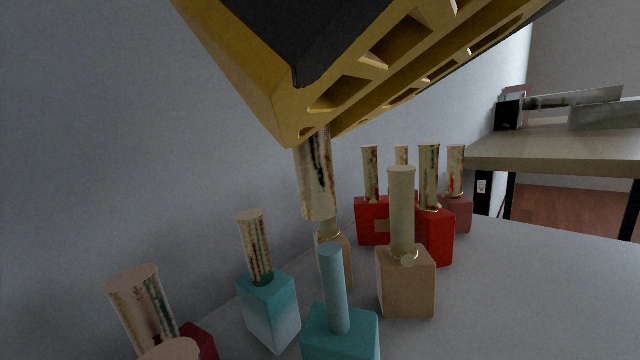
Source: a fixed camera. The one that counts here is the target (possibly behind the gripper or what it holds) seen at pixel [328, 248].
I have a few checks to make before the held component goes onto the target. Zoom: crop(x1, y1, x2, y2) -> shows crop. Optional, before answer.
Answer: crop(240, 120, 420, 300)
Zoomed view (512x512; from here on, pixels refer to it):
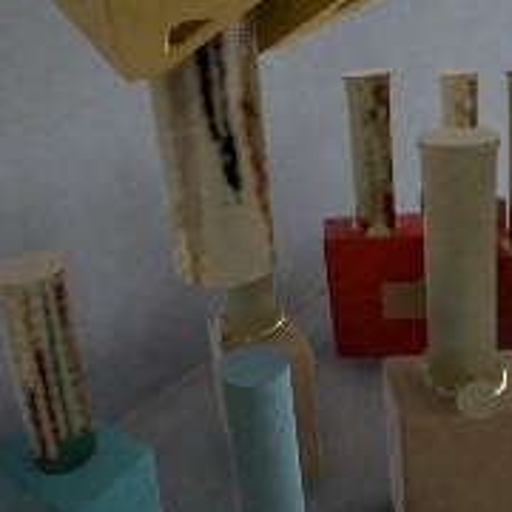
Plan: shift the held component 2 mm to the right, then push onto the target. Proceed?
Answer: Yes. It's already straight, so go ahead.
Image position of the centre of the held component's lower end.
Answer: (225, 264)
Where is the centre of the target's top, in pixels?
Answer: (252, 364)
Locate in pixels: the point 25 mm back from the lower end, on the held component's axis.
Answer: (201, 65)
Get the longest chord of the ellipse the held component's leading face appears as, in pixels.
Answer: 99 px
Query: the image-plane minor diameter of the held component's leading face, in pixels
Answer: 43 px
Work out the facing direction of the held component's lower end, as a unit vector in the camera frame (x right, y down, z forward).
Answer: [0.11, 0.95, 0.28]
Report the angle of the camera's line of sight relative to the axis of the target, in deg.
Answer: 56.4°
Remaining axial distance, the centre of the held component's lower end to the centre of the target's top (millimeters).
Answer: 15 mm
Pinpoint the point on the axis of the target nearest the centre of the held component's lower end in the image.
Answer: (239, 263)
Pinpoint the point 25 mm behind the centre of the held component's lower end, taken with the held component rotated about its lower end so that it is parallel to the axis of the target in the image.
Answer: (198, 65)
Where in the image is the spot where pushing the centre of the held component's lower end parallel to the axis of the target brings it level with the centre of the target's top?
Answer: (239, 364)
